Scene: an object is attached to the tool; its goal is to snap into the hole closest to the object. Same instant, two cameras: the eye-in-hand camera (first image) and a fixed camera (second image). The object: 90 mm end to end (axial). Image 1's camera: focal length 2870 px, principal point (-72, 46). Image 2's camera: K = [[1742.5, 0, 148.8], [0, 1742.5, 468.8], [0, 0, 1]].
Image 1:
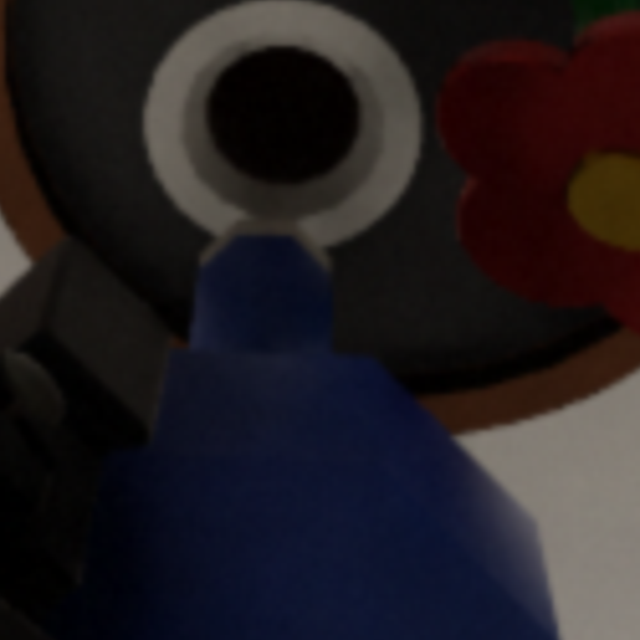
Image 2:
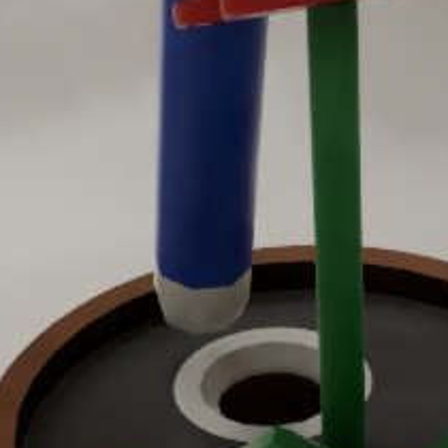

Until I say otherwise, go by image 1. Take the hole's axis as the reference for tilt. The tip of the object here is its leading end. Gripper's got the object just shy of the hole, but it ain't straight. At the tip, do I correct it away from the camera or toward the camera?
Toward
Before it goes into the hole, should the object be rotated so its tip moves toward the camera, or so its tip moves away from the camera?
It should be rotated so its tip moves toward the camera.
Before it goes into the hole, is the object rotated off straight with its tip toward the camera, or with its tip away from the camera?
It's rotated with its tip away from the camera.
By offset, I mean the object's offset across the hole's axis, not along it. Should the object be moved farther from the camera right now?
No
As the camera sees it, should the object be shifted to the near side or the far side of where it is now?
the near side
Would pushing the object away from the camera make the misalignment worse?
Yes
